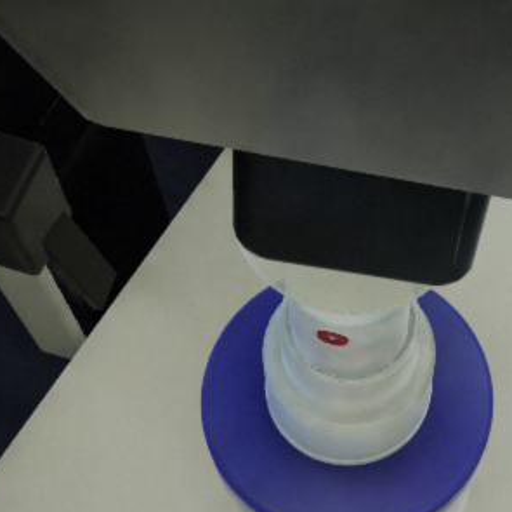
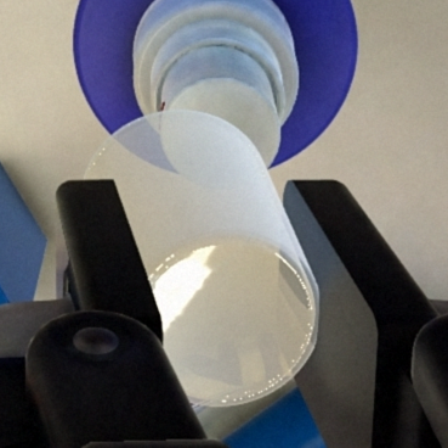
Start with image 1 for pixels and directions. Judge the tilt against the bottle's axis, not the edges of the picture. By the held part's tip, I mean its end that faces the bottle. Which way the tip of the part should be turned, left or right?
It should be turned to the right.
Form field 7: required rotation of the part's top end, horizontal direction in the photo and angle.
Left, 6°
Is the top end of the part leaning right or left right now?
Right
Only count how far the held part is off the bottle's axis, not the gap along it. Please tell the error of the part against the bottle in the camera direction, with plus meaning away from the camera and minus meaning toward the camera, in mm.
-6.3 mm
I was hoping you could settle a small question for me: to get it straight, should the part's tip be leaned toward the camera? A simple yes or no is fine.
No
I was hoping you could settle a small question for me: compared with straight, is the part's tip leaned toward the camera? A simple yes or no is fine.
Yes
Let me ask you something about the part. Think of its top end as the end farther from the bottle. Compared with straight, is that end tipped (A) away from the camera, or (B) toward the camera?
A
